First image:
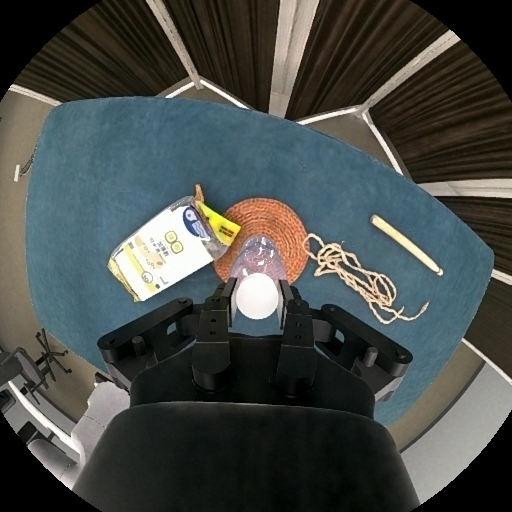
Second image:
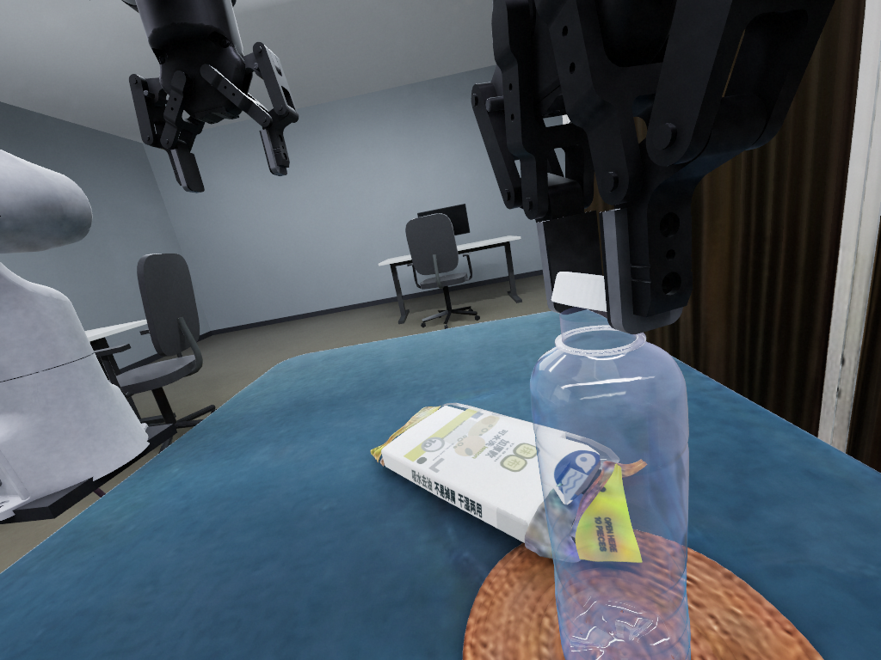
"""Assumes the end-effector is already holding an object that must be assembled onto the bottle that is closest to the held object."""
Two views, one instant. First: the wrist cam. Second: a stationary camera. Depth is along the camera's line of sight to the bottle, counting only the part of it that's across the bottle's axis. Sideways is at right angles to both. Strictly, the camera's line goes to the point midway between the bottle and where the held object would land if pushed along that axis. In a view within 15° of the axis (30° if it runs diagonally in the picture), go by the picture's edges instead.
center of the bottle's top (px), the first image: [257, 291]
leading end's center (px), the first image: [257, 296]
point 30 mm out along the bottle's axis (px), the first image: [256, 308]
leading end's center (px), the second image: [596, 307]
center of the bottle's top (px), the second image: [598, 337]
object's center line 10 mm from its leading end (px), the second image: [602, 279]
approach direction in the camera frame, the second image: [0.18, 0.95, 0.25]
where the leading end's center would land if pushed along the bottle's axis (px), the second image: [598, 337]
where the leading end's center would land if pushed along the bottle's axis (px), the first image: [257, 291]
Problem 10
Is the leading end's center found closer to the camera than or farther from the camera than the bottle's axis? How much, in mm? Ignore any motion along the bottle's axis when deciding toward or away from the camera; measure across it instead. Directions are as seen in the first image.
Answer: 0.0 mm
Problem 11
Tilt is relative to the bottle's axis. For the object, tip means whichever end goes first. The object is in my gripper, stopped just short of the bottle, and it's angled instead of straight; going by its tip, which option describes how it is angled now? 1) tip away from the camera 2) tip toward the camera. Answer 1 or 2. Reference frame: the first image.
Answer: 1
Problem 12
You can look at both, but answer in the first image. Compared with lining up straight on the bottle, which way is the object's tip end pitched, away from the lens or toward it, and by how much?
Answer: Away from the lens, 19°
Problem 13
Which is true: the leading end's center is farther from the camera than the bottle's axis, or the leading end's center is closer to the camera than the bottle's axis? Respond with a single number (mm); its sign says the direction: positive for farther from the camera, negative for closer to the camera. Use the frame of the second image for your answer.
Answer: -0.2
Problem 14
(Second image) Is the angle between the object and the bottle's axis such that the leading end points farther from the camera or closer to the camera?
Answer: closer
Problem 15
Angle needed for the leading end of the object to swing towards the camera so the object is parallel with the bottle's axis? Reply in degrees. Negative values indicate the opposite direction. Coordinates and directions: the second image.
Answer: -11
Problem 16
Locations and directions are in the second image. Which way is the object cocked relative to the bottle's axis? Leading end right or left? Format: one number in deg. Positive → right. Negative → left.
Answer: -15
